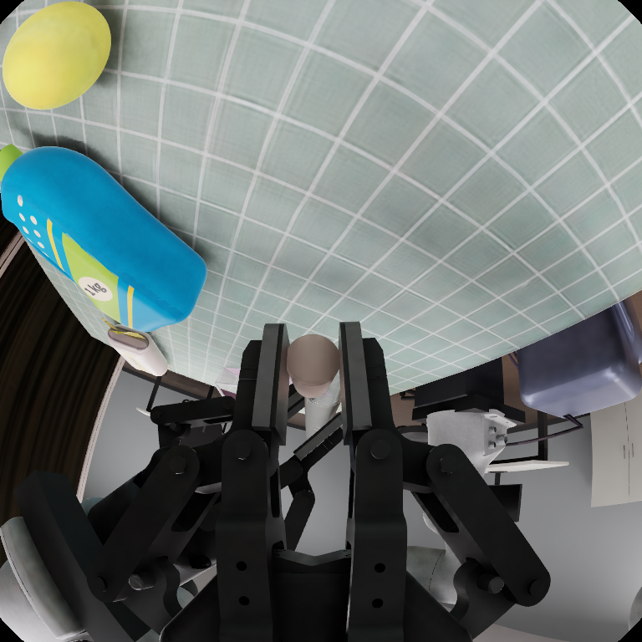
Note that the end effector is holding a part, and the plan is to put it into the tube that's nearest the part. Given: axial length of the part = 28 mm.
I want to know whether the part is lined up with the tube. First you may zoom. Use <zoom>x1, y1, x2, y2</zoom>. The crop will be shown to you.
<zoom>230, 340, 350, 460</zoom>
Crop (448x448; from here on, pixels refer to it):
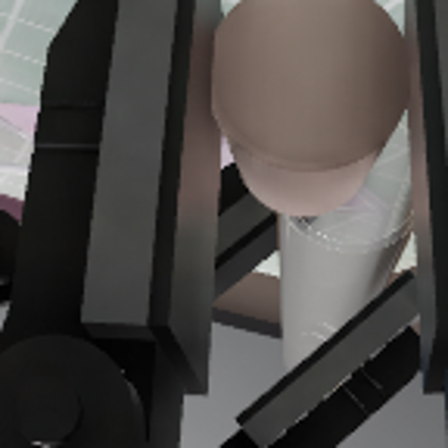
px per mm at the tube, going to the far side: 8.0
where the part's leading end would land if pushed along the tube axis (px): (303, 164)
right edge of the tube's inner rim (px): (423, 180)
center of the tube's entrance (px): (353, 172)
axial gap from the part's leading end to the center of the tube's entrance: 4.5 mm
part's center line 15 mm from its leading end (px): (306, 112)

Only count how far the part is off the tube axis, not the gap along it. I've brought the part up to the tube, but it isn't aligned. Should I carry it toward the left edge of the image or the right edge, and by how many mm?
The right edge, 6.1 mm

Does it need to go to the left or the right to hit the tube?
right
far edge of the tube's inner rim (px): (360, 106)
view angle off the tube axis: 16 deg
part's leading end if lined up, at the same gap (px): (355, 161)
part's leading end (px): (303, 153)
